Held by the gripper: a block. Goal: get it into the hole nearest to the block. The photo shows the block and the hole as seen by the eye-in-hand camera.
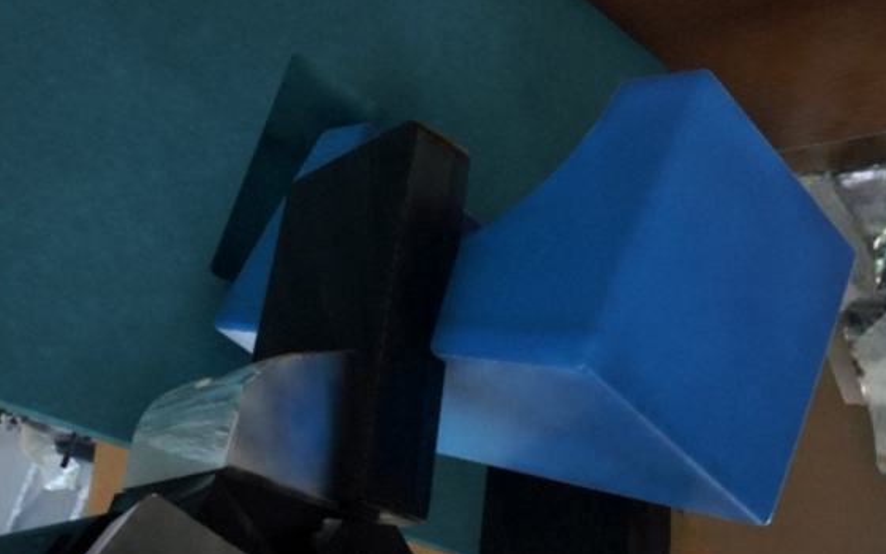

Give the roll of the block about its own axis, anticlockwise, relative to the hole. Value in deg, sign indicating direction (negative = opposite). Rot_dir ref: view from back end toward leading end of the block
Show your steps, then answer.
Across its leading end, its midline runs from [294, 385] to [398, 194]
Matched to the hole, that would run from [310, 393] to [384, 184]
So it's rolled about 10° clockwise
=> -10
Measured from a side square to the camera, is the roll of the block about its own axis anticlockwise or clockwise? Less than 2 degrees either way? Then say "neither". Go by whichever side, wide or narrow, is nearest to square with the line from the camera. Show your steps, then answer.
Across its leading end, its midline runs from [294, 385] to [398, 194]
Square to the camera, that would run from [344, 399] to [352, 173]
So it's rolled about 31° clockwise
=> Clockwise
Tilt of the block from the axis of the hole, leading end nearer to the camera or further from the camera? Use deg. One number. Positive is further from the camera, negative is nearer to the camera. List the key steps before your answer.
Leading end at [348, 285]
50 mm back along its center line: [649, 293]
If it were straight, that would be at [651, 295]
The difference has a component of 2.0 px nearer to the camera
At about 6.91 px/mm, that's 2.0 / 6.91 = 0.3 mm
Its back end leans asin(0.3 / 50) = 0° that way
=> 0
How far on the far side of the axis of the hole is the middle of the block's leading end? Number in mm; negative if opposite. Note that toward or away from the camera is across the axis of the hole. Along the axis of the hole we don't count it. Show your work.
Leading end at [348, 285], hole at [344, 208]
Gap along the axis ≈ 1.4 mm
Pushed straight in, it lands at [342, 285]
Its miss has a component of 3.0 px nearer to the camera
Scale that way ≈ 6.32 px/mm
Offset = 3.0 / 6.32 = 0.5 mm
=> -0.5
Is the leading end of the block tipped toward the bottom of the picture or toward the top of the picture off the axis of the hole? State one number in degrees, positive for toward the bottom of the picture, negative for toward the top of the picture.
0
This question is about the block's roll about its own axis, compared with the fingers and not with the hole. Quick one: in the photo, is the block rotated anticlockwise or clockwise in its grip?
It's rotated clockwise in its grip.
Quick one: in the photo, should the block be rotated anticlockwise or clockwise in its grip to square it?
It should be rotated anticlockwise in its grip.
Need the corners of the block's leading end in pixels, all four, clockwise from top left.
[322, 128], [466, 253], [373, 439], [206, 324]
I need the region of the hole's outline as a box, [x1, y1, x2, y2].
[206, 50, 458, 356]
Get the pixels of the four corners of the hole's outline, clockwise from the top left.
[293, 50], [458, 155], [391, 356], [206, 272]
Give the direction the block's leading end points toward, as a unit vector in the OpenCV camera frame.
[-0.63, 0.03, 0.77]
